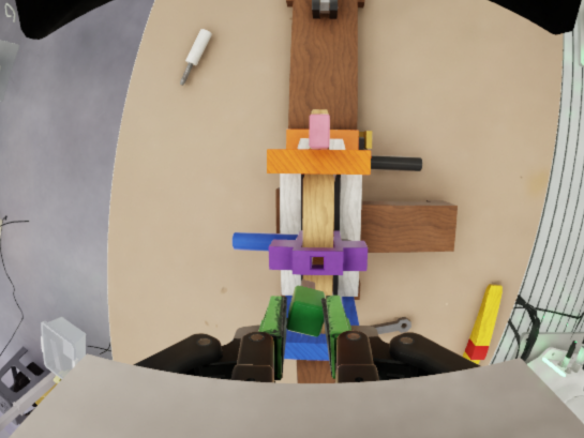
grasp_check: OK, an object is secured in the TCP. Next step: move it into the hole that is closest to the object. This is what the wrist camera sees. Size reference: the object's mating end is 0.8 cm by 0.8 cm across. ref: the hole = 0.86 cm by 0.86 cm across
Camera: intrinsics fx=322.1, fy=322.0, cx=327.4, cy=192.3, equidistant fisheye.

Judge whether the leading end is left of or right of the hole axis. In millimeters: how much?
5 mm left
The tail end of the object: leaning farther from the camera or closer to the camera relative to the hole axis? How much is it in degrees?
4° closer
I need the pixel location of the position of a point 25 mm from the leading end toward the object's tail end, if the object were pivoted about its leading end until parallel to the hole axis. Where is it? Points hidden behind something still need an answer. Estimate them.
[304, 301]
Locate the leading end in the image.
[307, 284]
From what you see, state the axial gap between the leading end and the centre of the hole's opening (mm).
32
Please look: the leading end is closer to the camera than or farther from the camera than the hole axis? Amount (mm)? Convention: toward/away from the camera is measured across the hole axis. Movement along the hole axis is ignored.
4 mm farther
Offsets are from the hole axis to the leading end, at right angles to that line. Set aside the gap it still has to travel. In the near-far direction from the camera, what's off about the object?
It's too far from the camera.
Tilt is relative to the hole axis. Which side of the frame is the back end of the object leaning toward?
Right
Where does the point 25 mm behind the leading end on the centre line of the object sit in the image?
[306, 299]
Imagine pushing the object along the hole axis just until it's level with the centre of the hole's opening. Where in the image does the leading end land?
[309, 267]
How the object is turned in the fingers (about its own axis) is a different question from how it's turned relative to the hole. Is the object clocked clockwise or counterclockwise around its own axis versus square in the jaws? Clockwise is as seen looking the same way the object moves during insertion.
clockwise
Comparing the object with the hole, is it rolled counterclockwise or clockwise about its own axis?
clockwise
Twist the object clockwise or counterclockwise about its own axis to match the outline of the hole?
counterclockwise
